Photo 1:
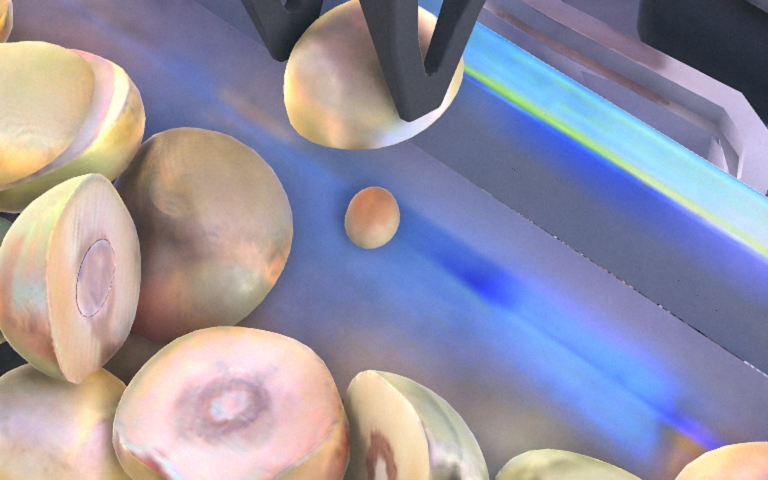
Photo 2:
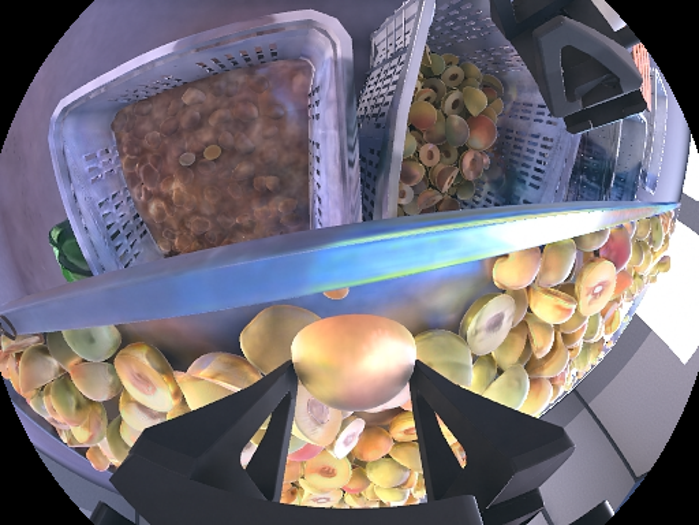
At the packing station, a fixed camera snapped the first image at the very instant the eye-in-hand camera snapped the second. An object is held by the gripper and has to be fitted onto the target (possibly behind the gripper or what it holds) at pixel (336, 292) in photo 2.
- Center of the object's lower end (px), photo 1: [374, 85]
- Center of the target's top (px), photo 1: [372, 203]
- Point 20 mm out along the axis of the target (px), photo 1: [371, 164]
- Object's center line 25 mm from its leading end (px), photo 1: [353, 25]
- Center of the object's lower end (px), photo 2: [354, 353]
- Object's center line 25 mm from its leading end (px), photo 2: [355, 405]
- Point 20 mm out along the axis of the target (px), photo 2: [343, 313]
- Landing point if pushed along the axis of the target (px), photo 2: [332, 286]
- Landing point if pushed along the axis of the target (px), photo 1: [376, 191]

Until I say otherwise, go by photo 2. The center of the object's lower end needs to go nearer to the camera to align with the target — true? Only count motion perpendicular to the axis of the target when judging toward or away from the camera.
No

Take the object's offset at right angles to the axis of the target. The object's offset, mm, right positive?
-1 mm

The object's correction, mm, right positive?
1 mm

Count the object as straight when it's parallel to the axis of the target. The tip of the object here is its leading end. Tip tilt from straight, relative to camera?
2° toward the camera.

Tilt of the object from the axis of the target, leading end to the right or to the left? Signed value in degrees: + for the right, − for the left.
15
